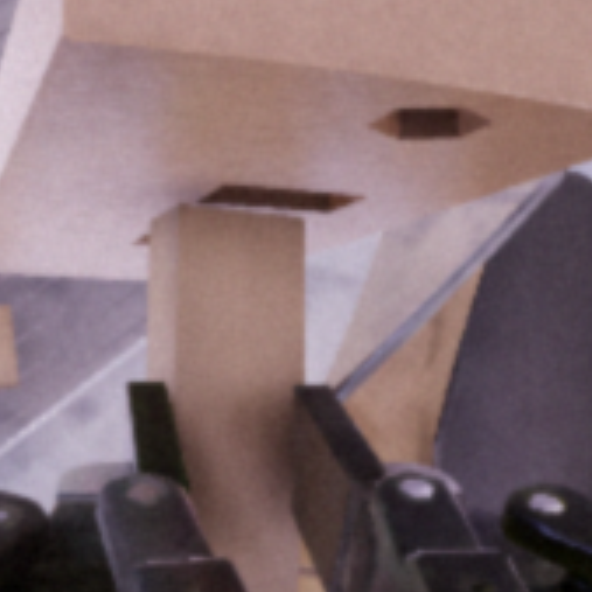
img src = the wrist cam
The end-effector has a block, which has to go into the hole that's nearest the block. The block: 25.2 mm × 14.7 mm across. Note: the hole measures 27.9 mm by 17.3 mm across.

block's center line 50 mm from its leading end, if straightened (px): (220, 491)
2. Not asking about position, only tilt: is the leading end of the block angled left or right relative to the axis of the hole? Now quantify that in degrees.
left, 0.3 deg
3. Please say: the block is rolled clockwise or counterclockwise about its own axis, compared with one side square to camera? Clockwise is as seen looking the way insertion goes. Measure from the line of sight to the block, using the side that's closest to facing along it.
clockwise
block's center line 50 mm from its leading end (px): (222, 492)
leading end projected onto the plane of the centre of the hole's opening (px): (226, 198)
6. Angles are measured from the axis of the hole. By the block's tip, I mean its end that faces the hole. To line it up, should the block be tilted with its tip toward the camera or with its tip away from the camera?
Tilt it 2.4° with its tip toward the camera.
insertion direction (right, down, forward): [0.03, -0.99, 0.10]
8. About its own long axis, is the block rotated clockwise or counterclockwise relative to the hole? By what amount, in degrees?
clockwise, 5.6 deg
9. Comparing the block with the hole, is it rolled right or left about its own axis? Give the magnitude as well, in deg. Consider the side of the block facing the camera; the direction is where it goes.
right, 5.6 deg
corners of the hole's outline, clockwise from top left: (195, 202), (224, 184), (369, 196), (329, 212)
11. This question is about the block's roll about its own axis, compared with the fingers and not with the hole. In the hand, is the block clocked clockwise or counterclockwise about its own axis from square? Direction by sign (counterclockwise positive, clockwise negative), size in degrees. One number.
-13.7
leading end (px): (226, 218)
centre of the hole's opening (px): (281, 199)
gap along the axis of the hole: 3.6 mm
